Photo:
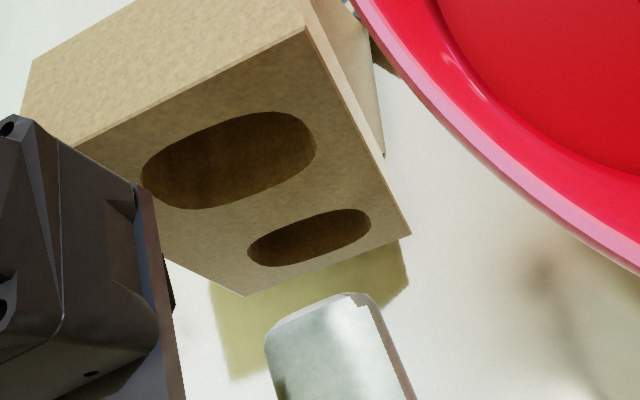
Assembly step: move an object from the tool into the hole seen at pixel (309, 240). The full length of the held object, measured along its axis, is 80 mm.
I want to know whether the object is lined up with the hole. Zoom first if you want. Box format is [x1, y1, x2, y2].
[110, 90, 420, 400]
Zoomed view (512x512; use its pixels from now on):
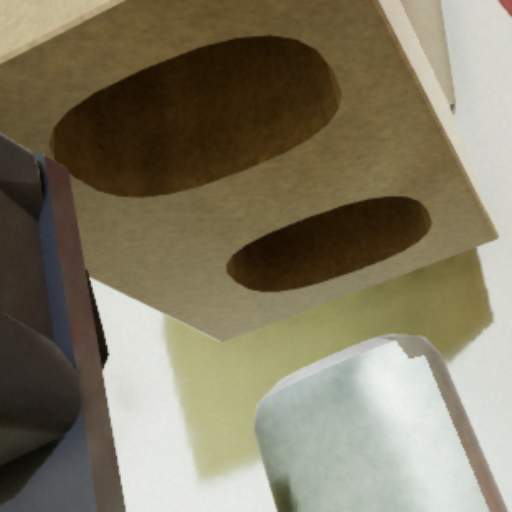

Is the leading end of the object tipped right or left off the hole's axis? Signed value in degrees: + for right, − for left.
-7.6

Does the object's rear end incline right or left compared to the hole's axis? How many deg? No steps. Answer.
Right, 7.6 deg

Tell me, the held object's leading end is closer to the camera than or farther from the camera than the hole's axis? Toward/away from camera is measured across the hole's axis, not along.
Farther

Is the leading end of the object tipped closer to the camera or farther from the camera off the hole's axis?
Closer

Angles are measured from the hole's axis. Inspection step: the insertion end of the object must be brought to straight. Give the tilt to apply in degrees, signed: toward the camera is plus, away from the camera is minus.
-7.7°

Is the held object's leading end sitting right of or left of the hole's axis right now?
Left

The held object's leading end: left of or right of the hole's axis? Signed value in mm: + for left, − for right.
3.9
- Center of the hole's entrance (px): (329, 247)
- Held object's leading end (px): (337, 361)
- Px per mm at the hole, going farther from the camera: 2.1
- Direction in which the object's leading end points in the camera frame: [-0.35, -0.84, 0.41]
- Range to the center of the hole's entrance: 15.7 cm
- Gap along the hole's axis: 18.8 mm
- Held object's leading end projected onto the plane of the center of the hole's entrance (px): (322, 288)
